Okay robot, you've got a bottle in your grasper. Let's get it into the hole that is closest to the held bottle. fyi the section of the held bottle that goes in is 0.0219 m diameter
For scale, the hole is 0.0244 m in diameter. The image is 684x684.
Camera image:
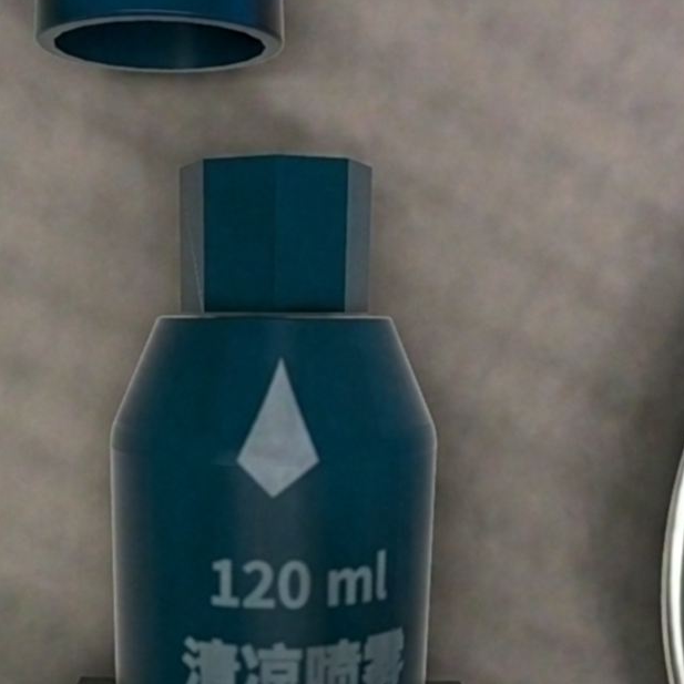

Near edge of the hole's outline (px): (153, 19)
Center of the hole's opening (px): (160, 47)

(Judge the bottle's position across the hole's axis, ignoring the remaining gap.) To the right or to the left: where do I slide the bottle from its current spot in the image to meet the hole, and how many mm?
To the left, 14.0 mm
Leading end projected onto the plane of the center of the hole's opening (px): (277, 51)
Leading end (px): (275, 167)

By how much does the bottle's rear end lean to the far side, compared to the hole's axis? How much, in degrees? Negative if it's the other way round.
0
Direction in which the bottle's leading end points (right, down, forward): [0.00, -0.97, -0.24]
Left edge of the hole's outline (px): (54, 45)
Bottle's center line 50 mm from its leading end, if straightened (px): (267, 562)
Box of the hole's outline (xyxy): [55, 20, 264, 69]

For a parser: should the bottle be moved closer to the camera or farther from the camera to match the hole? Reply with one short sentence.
It should be moved closer to the camera.

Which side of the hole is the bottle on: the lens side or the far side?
the far side

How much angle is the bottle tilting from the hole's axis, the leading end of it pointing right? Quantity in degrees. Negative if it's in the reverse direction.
-1
